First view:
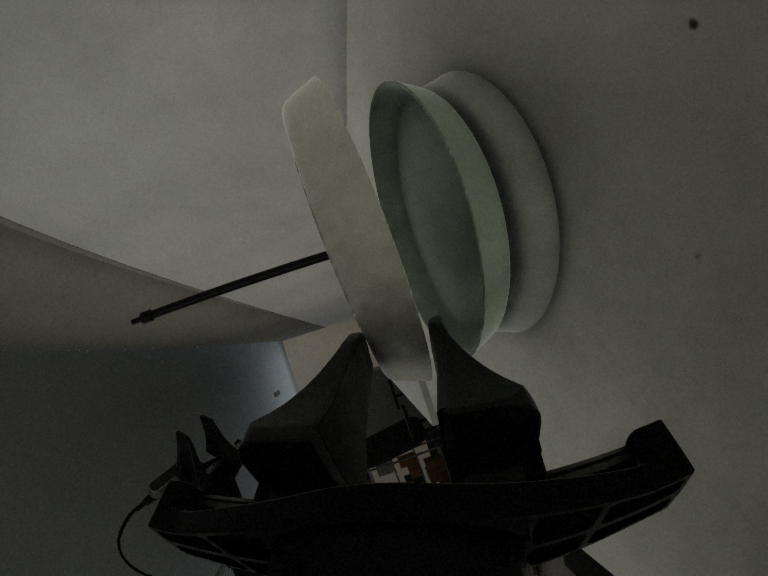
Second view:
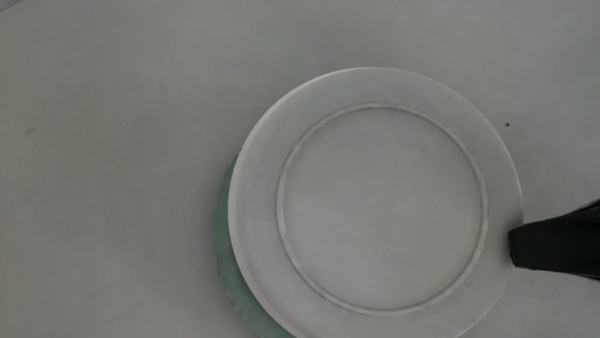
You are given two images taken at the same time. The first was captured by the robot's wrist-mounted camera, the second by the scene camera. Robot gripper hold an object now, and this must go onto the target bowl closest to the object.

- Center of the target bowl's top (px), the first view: (412, 223)
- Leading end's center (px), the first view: (367, 230)
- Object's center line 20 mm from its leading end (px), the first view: (335, 242)
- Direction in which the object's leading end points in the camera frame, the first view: [0.93, -0.37, 0.06]
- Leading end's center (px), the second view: (374, 207)
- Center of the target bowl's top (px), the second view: (343, 225)
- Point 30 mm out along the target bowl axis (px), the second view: (351, 221)
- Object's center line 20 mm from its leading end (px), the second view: (381, 205)
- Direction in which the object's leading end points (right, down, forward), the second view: [-0.02, 0.14, 0.99]
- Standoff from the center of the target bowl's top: 31.4 mm
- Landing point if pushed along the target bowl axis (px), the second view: (364, 213)
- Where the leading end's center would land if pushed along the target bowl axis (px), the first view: (417, 216)

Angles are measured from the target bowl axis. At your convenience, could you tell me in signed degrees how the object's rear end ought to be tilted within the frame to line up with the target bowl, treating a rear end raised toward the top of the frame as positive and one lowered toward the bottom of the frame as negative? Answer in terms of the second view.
+5°

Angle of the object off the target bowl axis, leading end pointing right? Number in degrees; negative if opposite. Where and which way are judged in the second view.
1

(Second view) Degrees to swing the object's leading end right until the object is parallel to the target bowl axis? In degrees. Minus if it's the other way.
-1

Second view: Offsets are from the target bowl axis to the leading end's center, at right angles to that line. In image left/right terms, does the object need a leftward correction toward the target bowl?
Yes

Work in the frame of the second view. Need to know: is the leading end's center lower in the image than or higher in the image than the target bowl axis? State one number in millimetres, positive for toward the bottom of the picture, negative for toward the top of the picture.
-9.0
